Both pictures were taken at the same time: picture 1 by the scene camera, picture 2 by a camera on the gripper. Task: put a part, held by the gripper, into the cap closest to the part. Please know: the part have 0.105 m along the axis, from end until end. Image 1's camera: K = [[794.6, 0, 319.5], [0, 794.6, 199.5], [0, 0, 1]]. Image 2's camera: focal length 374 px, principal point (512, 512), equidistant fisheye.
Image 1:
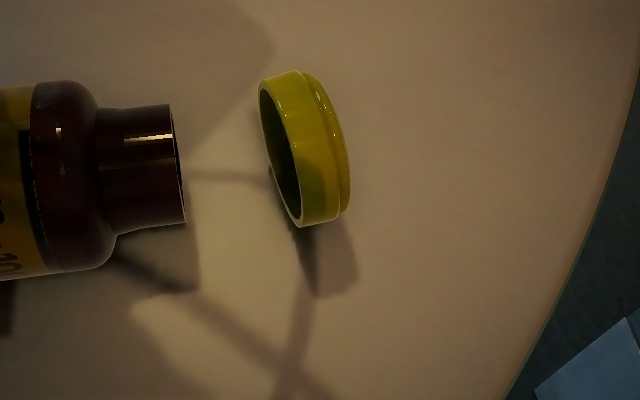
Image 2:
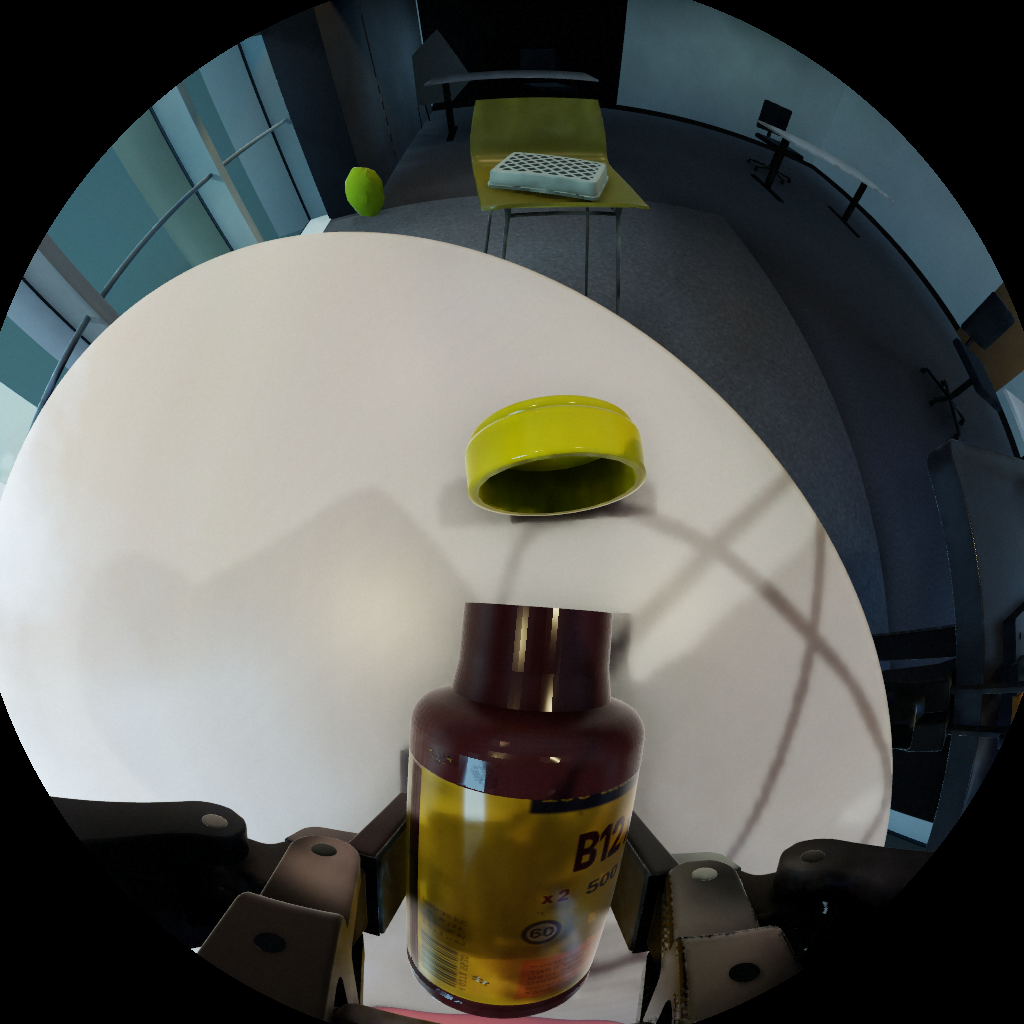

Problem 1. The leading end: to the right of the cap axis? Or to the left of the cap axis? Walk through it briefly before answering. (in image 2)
Leading end at (538, 610), cap at (558, 490)
Gap along the axis ≈ 25.6 mm
Pushed straight in, it lands at (528, 495)
Its miss has a component of 29.9 px left
Scale that way ≈ 4.47 px/mm
Offset = 29.9 / 4.47 = 6.7 mm
Answer: Left
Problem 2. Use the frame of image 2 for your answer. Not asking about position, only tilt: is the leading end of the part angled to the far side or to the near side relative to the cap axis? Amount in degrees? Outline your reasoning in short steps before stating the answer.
If it were straight, the part would be seen about 89° from end-on
It's seen about 88° from end-on
Its back end leans 89 - 88 = 1° to the near side, so its leading end points to the far side
Answer: 1° to the far side
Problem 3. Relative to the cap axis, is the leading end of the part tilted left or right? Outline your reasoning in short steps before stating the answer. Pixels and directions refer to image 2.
Leading end at (538, 610)
50 mm back along its center line: (517, 822)
If it were straight, that would be at (553, 821)
The difference has a component of 35.6 px left
At about 4.52 px/mm, that's 35.6 / 4.52 = 7.9 mm
Its back end leans asin(7.9 / 50) = 9° that way, so its leading end points right
Answer: Right
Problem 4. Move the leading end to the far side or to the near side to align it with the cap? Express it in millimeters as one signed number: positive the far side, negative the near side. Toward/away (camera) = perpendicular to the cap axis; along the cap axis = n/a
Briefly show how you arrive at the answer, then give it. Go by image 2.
Image 2: leading end at (538, 610), cap at (558, 490)
Image 1: leading end at (177, 163), cap at (279, 154)
Let g be the gap along the axis, d the offset away from image 2's camera, and s the offset to the right in image 2
s ≈ -6.7 mm
In image 2 it looks 24.5 mm out along the axis: 0.94 g + 0.33 d + 0.01 s = 24.5
In image 1 it looks -4.8 mm across the axis (down is positive): 0.56 d + 0.83 s = -4.8
Solving: g = 25.7 mm, d = 1.4 mm
Answer: -1.4
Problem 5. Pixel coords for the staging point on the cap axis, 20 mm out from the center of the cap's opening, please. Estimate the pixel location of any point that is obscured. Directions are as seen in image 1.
(205, 174)
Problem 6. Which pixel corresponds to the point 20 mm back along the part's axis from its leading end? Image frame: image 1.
(99, 172)
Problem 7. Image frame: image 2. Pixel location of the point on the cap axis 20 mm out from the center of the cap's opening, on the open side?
(567, 580)
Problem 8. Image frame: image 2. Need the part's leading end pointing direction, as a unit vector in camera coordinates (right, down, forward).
[0.09, -0.95, 0.29]
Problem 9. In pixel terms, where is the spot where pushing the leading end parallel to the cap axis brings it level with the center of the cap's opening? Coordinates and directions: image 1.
(271, 138)
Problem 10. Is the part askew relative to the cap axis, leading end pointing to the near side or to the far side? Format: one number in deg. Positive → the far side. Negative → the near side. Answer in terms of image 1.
-4
